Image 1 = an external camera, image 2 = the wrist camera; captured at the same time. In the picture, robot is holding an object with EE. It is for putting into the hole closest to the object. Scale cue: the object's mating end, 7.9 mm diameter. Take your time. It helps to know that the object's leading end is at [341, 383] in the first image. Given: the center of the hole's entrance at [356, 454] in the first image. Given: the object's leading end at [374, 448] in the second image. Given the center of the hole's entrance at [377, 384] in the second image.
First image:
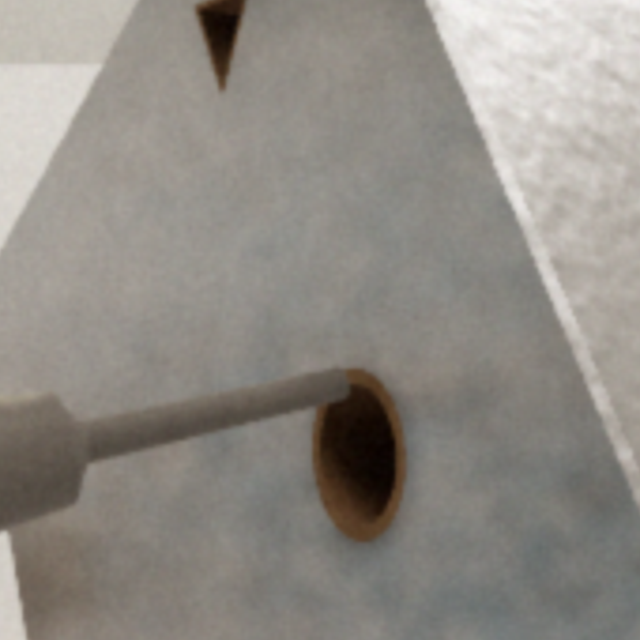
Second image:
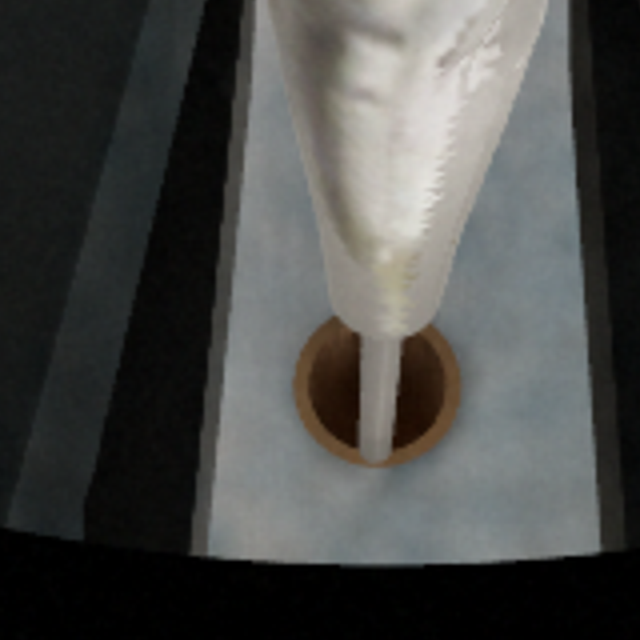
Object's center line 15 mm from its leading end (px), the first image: [108, 436]
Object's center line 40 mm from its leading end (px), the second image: [399, 60]
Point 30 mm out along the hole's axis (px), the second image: [389, 198]
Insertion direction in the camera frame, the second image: [-0.03, 0.52, 0.86]
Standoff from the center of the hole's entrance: 2 mm
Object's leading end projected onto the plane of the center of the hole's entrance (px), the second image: [374, 459]
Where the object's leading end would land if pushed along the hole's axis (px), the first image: [371, 382]
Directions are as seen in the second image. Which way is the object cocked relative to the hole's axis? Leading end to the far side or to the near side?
Near side
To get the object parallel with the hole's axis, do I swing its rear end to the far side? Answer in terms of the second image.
No
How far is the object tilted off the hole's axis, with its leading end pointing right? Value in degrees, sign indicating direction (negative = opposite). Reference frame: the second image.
0.1
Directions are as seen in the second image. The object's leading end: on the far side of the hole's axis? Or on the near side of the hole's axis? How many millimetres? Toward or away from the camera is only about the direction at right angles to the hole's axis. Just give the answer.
Near side, 5 mm
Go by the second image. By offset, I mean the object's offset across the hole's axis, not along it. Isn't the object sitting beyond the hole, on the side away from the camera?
No
